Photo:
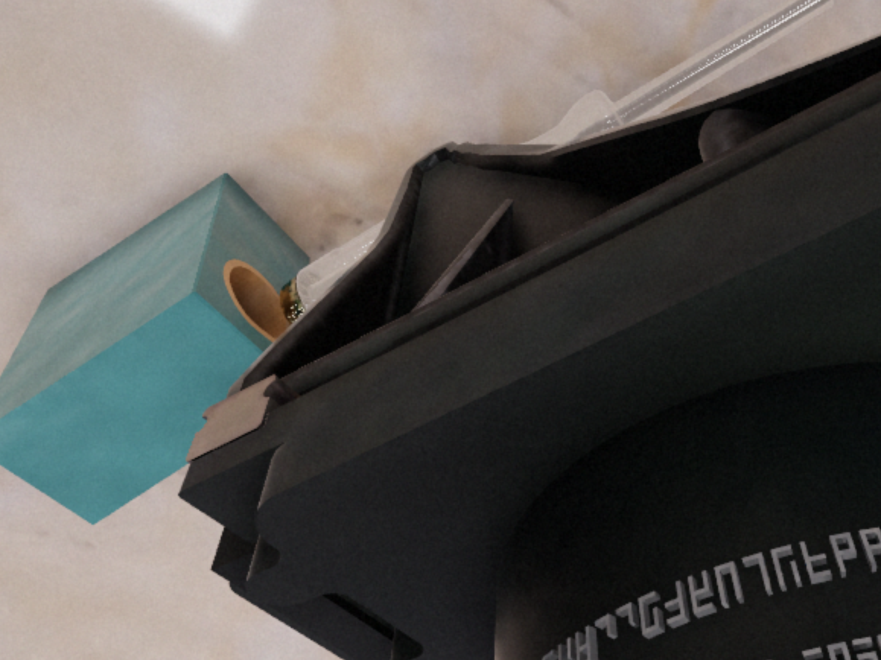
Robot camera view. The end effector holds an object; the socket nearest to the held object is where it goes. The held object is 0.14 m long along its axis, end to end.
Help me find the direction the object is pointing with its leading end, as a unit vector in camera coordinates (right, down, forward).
[-0.85, 0.50, 0.13]
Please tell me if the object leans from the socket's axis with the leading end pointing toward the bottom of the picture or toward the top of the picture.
up
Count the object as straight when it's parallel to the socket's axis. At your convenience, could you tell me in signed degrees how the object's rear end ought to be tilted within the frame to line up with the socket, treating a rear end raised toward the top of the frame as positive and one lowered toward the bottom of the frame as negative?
+1.6°
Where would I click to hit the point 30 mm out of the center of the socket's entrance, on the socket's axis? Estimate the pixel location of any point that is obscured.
(389, 217)
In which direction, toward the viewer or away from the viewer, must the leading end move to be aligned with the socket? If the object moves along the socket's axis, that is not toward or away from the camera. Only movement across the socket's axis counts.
toward
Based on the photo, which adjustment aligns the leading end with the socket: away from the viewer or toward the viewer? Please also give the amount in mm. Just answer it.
5.0 mm toward
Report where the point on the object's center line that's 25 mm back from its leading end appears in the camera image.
(400, 252)
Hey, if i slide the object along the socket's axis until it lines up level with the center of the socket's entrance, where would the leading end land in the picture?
(286, 321)
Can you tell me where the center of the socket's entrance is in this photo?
(259, 302)
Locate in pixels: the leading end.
(296, 315)
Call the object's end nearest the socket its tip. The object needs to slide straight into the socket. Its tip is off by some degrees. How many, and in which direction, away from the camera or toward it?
6.2 degrees, away from the camera.
